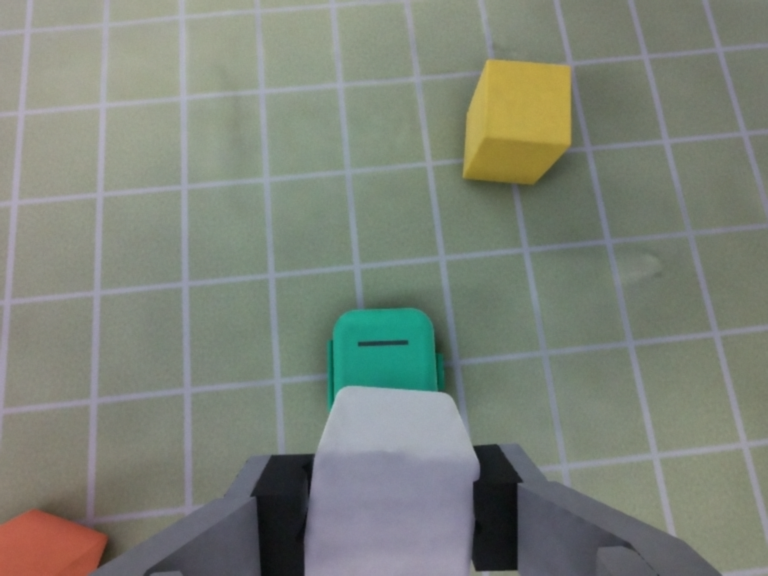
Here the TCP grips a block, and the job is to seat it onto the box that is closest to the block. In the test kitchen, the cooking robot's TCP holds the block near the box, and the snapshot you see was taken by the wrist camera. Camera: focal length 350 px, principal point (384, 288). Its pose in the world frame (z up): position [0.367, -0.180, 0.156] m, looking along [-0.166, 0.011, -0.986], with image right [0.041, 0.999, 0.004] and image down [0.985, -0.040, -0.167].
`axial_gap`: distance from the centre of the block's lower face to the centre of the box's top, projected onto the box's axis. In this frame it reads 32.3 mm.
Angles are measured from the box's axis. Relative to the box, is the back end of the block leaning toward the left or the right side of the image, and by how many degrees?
Toward the right side, 2 degrees
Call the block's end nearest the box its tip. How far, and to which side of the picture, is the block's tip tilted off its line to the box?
2° to the left
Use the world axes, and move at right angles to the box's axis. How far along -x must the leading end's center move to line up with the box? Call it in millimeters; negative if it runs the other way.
16.0
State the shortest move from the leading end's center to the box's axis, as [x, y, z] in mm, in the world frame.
[-16.0, -0.7, 0.0]
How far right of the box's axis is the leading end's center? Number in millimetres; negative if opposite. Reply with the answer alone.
1.4
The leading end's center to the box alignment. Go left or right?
left
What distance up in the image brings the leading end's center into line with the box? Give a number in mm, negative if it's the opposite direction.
16.0
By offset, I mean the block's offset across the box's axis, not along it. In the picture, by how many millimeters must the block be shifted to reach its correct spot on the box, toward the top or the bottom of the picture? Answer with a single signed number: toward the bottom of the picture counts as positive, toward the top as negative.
-16.0 mm
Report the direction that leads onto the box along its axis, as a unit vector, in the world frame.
[0.00, 0.00, -1.00]
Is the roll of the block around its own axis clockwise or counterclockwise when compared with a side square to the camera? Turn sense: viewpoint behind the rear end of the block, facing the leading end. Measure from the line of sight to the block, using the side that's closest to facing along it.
clockwise
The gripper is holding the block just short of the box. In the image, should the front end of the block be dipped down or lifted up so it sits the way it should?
down
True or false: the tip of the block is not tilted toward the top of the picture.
False
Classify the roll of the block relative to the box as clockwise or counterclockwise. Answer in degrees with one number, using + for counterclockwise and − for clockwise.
-7
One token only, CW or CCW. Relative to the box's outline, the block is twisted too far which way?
CW
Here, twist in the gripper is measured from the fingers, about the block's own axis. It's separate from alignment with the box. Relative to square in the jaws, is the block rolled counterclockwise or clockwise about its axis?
clockwise
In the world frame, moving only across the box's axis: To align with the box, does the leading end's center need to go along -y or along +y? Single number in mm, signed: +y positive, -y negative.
-0.7
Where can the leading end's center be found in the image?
(390, 445)
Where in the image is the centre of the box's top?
(384, 376)
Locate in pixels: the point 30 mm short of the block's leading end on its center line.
(399, 518)
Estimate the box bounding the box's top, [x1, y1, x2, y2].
[336, 313, 435, 443]
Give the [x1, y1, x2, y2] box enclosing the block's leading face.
[325, 382, 454, 506]
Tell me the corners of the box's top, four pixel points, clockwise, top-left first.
(336, 317), (427, 313), (435, 439), (338, 443)
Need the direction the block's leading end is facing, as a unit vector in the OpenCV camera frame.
[-0.04, -0.03, 1.00]
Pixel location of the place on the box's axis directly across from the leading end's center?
(385, 386)
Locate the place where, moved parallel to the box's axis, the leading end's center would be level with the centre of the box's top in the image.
(388, 421)
